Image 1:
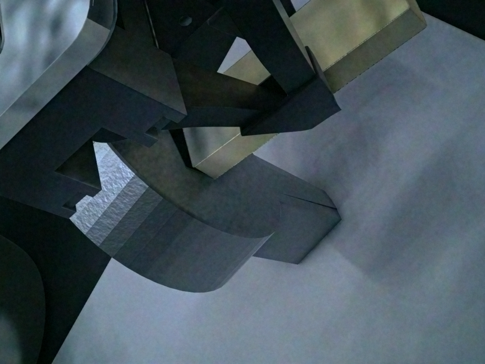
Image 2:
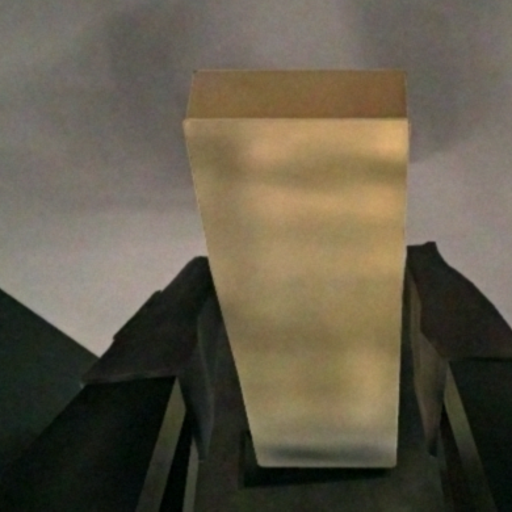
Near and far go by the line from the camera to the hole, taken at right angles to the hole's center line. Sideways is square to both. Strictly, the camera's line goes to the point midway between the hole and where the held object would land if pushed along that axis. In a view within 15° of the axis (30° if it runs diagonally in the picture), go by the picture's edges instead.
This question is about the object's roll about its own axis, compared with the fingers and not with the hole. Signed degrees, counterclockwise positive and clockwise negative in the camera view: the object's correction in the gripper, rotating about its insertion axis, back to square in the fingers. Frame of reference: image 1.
2°
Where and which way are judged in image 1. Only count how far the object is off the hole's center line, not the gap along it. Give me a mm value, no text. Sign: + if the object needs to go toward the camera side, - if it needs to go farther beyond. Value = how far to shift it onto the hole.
-2.5
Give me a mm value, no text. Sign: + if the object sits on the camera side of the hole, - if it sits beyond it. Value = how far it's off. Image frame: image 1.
2.5
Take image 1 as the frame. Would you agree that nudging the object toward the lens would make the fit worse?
Yes
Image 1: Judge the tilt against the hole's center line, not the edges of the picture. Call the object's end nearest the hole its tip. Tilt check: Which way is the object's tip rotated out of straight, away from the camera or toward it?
The tip is rotated 2° away from the camera.
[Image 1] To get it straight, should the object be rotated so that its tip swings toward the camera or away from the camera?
Toward the camera
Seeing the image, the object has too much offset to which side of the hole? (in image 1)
The right
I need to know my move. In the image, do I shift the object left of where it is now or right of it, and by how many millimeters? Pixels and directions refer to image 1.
Left of it, 2.2 mm
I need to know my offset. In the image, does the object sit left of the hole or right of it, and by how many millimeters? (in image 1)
Right of it, 2.2 mm
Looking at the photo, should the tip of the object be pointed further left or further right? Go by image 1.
It should be pointed further right.
